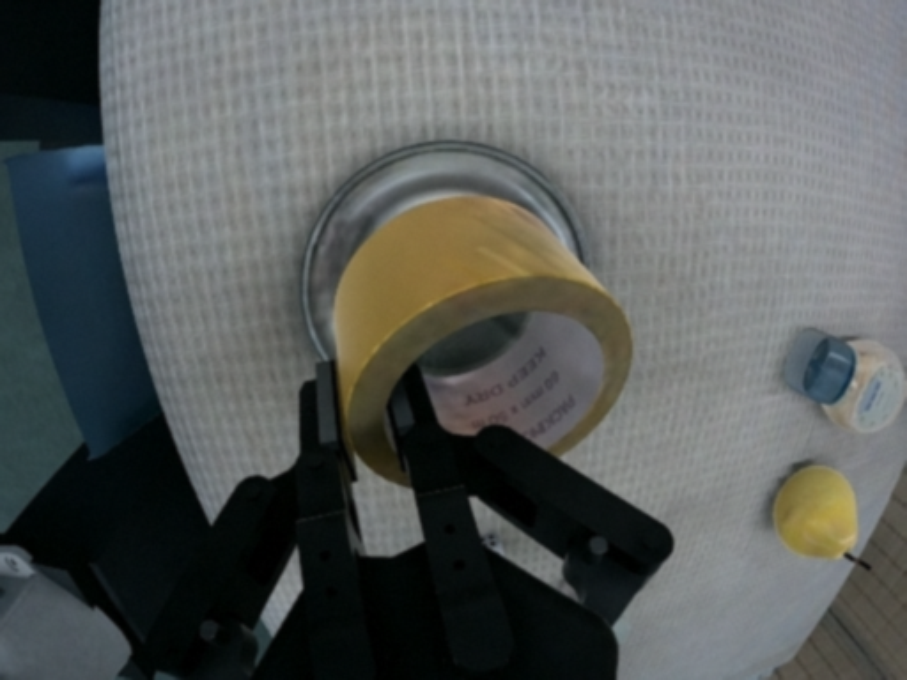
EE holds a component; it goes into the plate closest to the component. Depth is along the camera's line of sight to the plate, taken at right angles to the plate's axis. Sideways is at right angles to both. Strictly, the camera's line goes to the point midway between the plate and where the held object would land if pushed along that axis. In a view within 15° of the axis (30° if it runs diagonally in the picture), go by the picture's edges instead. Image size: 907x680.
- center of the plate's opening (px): [450, 293]
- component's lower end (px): [455, 309]
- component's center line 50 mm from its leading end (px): [496, 398]
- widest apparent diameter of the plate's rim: 279 px
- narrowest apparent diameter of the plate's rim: 267 px
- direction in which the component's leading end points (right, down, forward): [-0.26, -0.62, 0.74]
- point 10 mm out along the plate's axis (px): [453, 299]
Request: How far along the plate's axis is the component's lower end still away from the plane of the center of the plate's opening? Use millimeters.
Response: Hard to tell at this size: probably 24 to 46 mm. A closer look would settle it.
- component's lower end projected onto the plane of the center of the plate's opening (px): [448, 292]
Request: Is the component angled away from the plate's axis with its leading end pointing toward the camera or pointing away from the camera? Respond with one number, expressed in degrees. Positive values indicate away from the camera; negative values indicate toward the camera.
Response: -21
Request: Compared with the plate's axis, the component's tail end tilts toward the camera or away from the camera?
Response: away
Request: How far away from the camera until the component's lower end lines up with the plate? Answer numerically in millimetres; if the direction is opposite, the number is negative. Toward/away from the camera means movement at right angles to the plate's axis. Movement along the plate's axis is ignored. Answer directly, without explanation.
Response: 1.2
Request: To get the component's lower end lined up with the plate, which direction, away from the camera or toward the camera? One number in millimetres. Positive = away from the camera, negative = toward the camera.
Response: 1.2
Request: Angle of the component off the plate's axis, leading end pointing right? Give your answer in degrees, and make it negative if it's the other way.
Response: 0
